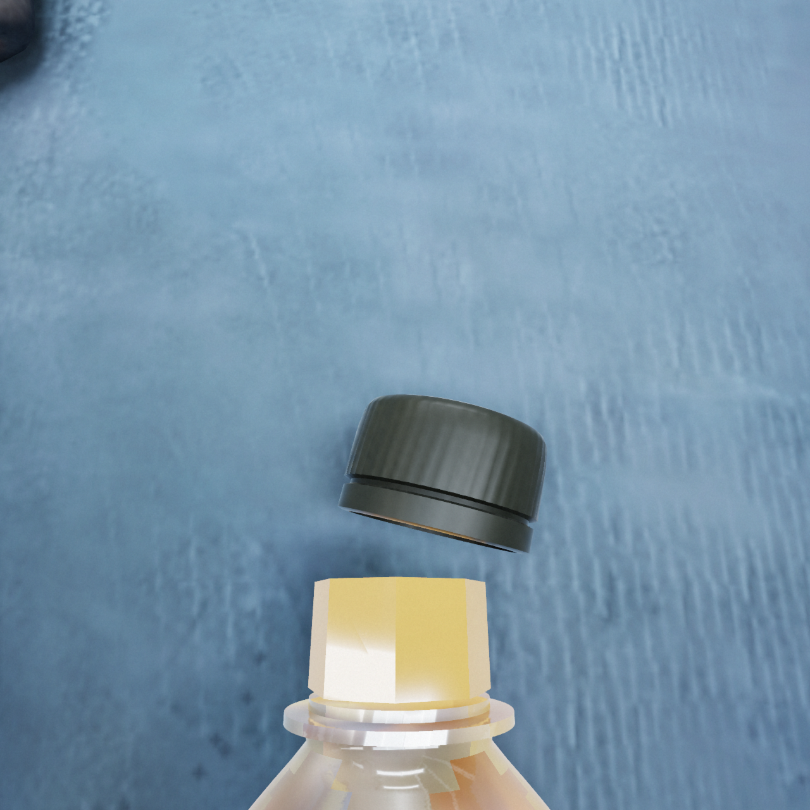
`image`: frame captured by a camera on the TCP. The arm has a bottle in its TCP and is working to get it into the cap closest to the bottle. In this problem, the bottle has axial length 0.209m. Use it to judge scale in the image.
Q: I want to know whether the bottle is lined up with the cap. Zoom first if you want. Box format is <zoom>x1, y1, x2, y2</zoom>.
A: <zoom>180, 330, 660, 810</zoom>
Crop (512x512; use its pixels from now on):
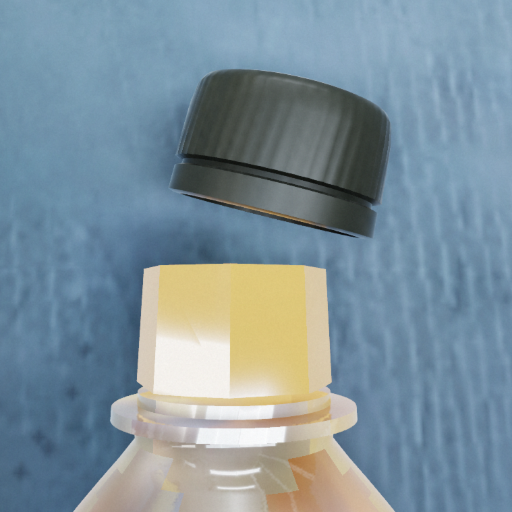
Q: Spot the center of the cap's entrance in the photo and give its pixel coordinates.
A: (268, 215)
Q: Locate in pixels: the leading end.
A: (234, 268)
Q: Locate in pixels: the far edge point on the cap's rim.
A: (266, 216)
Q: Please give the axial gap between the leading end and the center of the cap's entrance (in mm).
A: 7.8 mm
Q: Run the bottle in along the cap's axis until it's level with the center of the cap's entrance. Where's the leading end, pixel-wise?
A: (247, 209)
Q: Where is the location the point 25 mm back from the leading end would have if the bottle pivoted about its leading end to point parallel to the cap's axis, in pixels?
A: (186, 477)
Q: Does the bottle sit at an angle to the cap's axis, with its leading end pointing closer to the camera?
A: No
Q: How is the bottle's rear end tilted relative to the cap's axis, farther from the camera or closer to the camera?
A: Closer
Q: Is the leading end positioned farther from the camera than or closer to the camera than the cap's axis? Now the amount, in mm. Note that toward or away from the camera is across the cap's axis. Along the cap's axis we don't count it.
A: Can't tell exactly from this view: probably between 18.0 mm closer and 3.0 mm farther. I'd look again from closer, or from another side.
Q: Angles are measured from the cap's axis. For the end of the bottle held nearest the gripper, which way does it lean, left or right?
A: right
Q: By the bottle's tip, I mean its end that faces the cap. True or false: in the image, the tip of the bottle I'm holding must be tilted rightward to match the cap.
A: True
